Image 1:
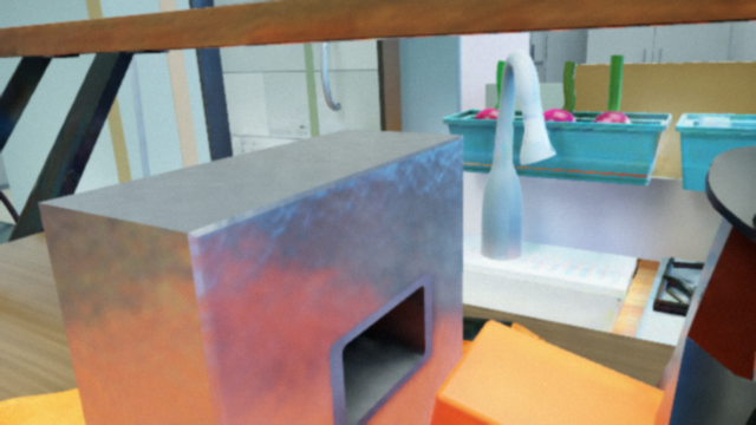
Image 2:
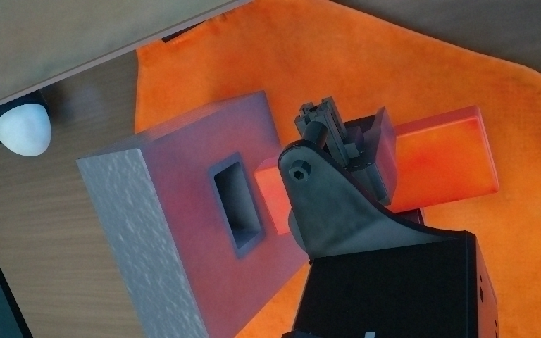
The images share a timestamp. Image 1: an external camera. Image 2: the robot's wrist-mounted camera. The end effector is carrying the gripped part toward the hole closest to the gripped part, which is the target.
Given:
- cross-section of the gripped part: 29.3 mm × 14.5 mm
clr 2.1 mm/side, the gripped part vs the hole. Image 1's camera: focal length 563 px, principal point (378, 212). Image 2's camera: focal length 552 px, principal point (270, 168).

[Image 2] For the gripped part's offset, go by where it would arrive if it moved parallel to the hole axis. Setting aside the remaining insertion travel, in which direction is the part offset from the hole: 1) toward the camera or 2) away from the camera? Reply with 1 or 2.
2

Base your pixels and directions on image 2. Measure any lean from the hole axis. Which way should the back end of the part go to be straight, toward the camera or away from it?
Toward the camera, by 11°.

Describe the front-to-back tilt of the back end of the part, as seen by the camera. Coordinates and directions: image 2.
Leaning away from the camera

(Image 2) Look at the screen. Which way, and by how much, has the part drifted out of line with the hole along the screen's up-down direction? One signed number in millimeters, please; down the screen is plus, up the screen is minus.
-1.7 mm

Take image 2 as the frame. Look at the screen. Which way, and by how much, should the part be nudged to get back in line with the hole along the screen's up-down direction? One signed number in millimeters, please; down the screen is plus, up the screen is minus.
+1.7 mm

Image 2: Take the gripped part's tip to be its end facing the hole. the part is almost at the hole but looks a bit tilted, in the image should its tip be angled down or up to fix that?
its tip should be angled up.

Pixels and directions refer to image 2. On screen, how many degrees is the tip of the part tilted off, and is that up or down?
7°, down

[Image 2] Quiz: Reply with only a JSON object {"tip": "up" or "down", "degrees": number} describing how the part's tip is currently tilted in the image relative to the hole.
{"tip": "down", "degrees": 7}

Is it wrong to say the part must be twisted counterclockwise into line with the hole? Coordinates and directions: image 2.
Yes

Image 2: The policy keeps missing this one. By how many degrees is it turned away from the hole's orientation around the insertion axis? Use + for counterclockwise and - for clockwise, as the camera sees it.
3°
